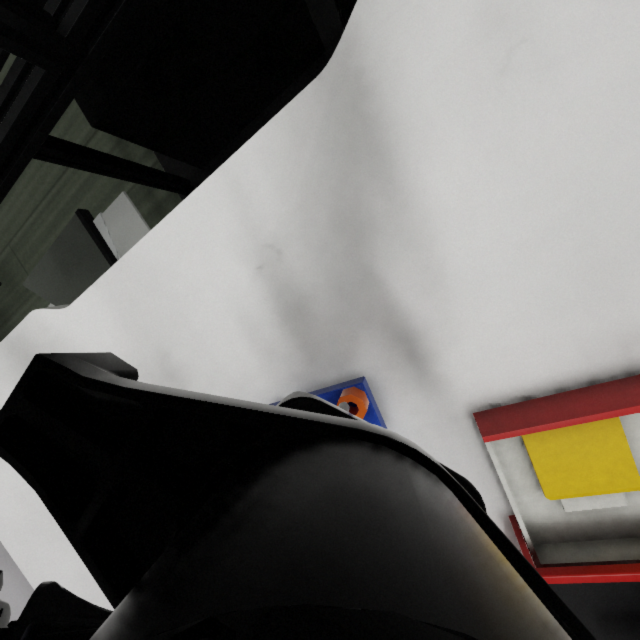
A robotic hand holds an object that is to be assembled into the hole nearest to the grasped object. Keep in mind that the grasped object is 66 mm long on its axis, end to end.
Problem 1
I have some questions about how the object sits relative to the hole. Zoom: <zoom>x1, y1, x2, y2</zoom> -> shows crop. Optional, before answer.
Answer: <zoom>290, 340, 390, 440</zoom>
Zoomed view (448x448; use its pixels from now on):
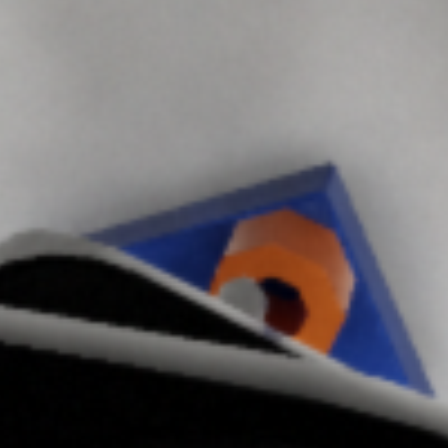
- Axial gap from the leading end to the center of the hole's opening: 0.011 m
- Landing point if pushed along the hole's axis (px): [260, 250]
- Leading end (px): [246, 286]
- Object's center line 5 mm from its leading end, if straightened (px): [238, 305]
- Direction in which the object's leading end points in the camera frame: [0.24, -0.24, 0.94]

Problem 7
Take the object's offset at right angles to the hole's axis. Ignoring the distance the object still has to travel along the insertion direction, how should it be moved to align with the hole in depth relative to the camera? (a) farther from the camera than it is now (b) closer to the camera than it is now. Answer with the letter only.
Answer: a

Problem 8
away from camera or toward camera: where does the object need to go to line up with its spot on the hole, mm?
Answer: away from camera, 8 mm
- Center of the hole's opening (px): [273, 308]

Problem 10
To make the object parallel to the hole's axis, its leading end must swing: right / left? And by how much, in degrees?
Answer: Hard to tell from this view: probably between 7° left and 22° right. I'd look again from closer, or from another side.

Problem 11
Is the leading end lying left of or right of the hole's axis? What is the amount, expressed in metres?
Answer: Left, 0.005 m

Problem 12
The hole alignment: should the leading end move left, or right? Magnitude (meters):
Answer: Right, 0.005 m
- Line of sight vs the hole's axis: 32°
